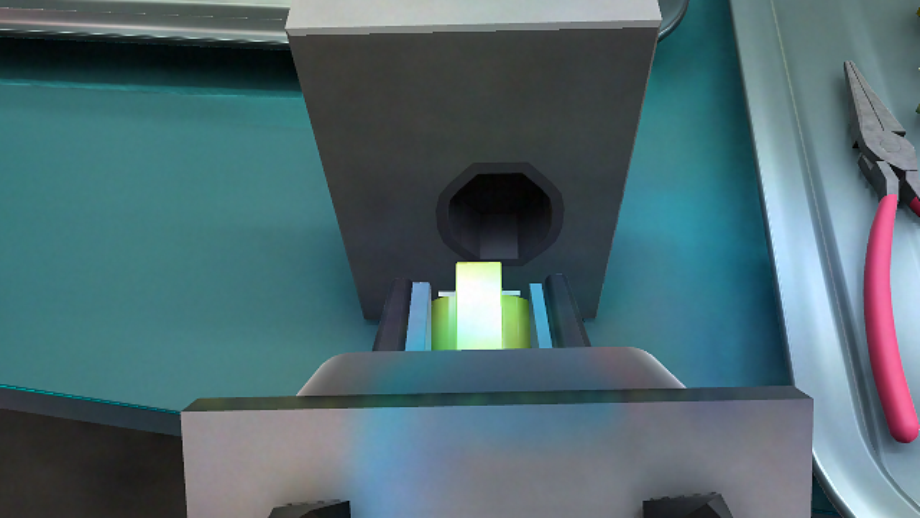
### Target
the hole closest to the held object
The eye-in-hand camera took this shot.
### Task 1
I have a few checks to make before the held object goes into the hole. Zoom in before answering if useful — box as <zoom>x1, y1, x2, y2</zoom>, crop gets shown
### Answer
<zoom>300, 30, 670, 400</zoom>
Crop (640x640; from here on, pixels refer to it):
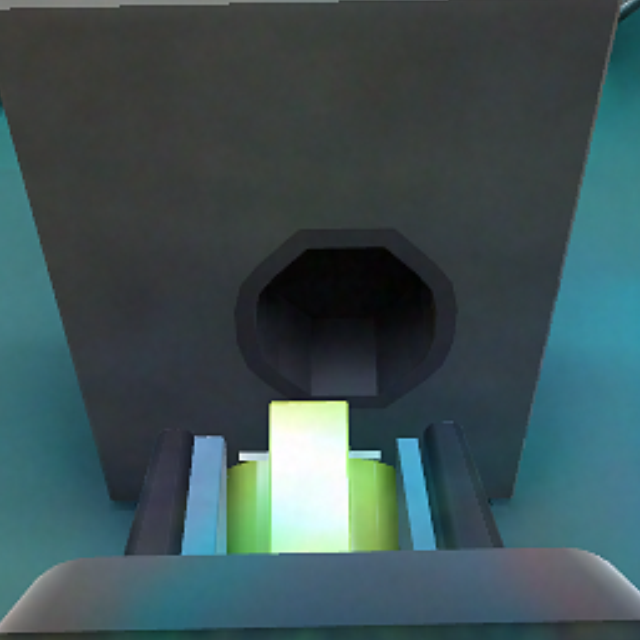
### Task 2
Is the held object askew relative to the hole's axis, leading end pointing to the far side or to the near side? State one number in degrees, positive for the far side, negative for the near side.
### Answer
-12
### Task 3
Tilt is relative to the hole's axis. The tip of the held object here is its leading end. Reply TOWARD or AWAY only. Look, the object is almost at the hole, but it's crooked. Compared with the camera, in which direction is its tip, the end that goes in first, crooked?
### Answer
TOWARD
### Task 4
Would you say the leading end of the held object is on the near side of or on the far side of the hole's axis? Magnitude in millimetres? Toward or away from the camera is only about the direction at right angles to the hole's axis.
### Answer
6.3 mm to the near side
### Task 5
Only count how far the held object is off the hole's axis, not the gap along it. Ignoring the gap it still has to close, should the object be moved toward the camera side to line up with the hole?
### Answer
No
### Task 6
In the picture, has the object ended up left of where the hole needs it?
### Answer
Yes
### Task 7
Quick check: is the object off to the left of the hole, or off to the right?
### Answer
It's off to the left.
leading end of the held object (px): [310, 446]
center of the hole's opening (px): [345, 327]
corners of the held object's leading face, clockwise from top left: [269, 400], [347, 398], [344, 486], [278, 487]
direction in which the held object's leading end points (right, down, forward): [0.00, -0.91, 0.42]
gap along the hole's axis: 22.2 mm
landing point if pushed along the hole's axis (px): [309, 294]
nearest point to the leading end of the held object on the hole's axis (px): [348, 476]
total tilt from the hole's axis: 12°
